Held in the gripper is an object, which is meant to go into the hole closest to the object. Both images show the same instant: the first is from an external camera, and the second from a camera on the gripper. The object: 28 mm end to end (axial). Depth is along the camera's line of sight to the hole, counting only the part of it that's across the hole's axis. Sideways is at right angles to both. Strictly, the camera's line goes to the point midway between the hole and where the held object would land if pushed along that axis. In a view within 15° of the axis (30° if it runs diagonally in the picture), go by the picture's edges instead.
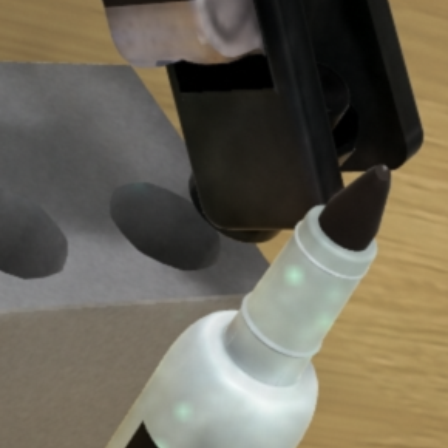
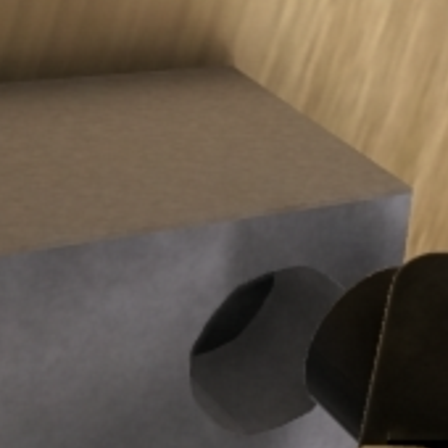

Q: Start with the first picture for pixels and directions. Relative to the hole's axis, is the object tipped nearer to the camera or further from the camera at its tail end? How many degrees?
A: 11° nearer

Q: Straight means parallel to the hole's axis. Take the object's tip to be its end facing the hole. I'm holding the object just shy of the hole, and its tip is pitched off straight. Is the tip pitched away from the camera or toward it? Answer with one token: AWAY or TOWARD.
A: AWAY
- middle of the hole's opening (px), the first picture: (165, 225)
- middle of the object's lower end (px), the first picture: (236, 201)
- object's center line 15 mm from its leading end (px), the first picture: (280, 140)
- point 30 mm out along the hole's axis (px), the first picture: (256, 79)
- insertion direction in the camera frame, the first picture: [-0.44, 0.73, 0.51]
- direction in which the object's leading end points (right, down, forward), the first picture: [-0.42, 0.62, 0.66]
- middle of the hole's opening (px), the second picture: (275, 352)
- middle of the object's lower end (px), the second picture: (368, 336)
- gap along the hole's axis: 9 mm
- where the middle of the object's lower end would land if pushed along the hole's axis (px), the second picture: (318, 294)
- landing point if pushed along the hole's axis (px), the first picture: (207, 245)

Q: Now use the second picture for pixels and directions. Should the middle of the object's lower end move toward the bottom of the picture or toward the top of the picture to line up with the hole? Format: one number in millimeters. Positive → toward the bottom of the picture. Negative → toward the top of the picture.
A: 7

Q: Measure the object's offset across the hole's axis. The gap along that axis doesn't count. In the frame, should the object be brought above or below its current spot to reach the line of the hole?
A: Below
